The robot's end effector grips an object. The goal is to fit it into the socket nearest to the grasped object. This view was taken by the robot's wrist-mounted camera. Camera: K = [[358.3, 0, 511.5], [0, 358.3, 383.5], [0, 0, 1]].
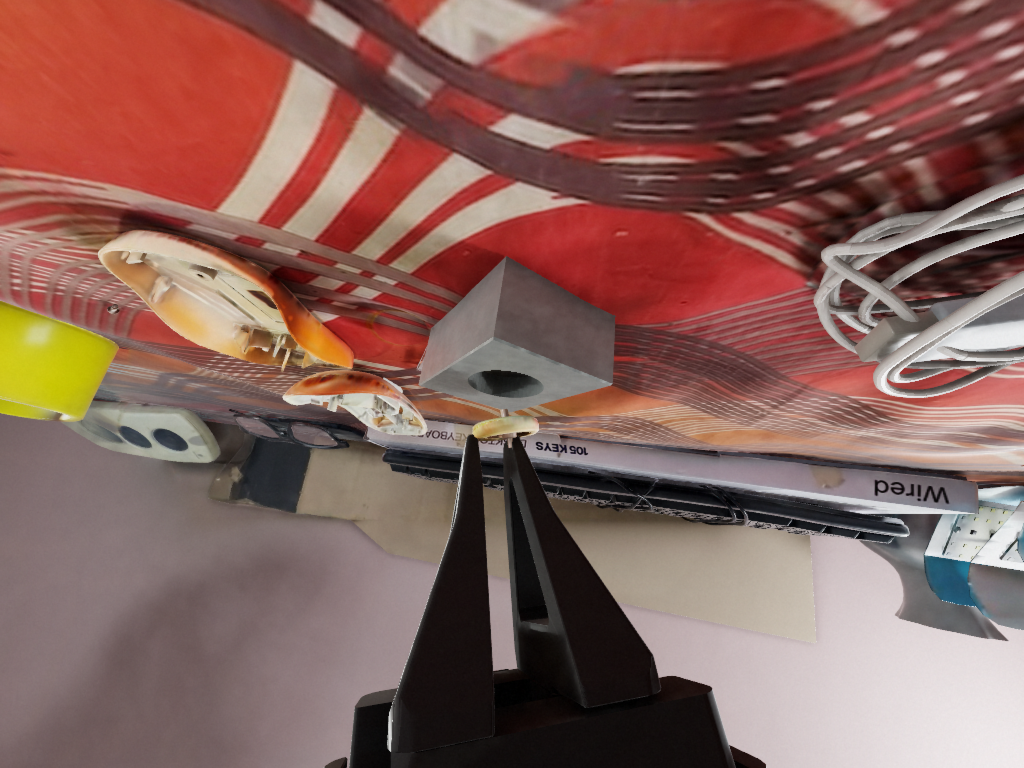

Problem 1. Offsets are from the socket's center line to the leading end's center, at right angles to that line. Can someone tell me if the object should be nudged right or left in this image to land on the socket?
It should be nudged left.
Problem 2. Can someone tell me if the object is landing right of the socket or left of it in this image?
It's landing right of it.
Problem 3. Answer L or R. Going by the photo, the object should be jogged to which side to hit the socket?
L
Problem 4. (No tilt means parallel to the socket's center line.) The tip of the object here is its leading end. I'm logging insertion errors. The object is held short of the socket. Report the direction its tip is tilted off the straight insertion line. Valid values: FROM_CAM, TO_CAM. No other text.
TO_CAM
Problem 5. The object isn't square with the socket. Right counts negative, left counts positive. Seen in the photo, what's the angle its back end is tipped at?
-15°
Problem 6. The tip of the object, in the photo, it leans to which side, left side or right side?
left
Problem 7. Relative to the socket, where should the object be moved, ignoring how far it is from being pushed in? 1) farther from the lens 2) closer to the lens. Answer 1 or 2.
2
